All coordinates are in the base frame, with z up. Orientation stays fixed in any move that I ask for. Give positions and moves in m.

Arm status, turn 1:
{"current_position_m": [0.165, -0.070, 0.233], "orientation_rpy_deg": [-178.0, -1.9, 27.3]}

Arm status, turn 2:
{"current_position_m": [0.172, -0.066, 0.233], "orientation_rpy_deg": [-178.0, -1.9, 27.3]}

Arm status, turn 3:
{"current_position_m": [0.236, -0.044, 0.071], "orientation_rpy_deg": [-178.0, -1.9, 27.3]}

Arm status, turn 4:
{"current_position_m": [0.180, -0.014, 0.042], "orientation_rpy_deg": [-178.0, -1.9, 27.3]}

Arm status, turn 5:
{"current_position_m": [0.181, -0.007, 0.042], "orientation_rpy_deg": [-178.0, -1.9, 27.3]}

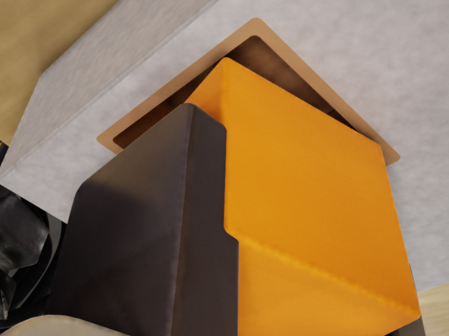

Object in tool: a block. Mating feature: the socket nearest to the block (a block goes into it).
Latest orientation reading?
[-178.0, -1.9, 27.3]
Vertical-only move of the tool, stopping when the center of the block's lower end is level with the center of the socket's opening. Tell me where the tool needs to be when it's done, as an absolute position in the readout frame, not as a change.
[0.181, -0.007, 0.040]
